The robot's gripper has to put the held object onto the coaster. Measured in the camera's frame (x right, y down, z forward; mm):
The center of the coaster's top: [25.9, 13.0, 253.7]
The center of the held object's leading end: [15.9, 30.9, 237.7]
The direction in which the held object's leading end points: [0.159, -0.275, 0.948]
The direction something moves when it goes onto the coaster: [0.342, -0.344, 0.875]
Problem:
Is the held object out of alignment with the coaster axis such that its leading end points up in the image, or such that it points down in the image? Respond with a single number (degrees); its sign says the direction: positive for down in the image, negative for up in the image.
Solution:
5

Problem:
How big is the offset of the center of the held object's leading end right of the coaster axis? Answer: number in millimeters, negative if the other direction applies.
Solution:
-2

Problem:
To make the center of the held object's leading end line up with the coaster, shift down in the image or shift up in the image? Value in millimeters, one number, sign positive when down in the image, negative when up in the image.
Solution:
-11

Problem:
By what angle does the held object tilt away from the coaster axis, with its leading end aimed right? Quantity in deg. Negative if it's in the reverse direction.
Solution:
-11
